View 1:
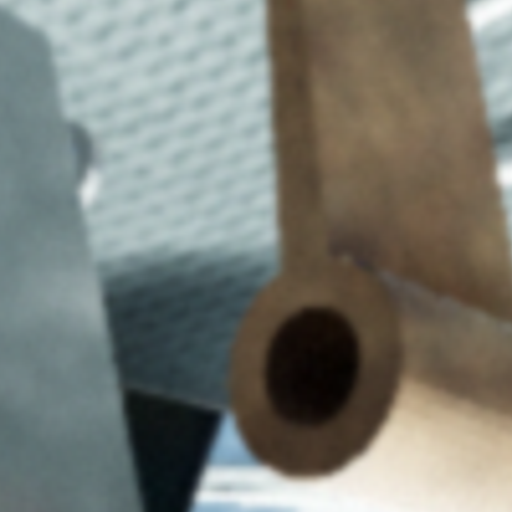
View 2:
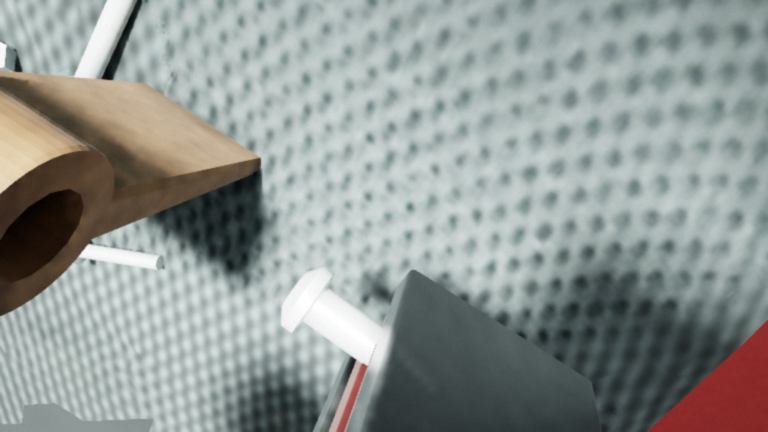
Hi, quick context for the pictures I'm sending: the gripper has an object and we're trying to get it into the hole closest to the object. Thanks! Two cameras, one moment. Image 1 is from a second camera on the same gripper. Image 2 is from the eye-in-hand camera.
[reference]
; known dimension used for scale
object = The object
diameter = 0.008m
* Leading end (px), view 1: (81, 176)
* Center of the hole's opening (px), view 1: (310, 365)
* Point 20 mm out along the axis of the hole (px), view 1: (133, 299)
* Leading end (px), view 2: (294, 289)
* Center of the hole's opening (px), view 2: (40, 236)
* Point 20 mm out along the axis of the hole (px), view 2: (218, 352)
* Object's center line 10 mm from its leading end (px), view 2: (368, 342)
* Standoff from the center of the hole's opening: 21.8 mm
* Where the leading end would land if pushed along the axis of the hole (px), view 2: (130, 183)
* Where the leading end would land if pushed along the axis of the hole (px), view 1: (266, 252)
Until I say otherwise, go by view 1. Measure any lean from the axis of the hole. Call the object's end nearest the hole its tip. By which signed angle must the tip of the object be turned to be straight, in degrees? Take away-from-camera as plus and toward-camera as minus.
-2.4°
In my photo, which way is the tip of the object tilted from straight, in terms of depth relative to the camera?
Away from the camera
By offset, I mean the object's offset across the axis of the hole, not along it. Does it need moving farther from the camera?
No.
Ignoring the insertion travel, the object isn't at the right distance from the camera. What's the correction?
Bring it closer to the camera.
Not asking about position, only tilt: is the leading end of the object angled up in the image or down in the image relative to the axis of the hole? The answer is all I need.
Down
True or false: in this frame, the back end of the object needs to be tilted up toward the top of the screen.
False
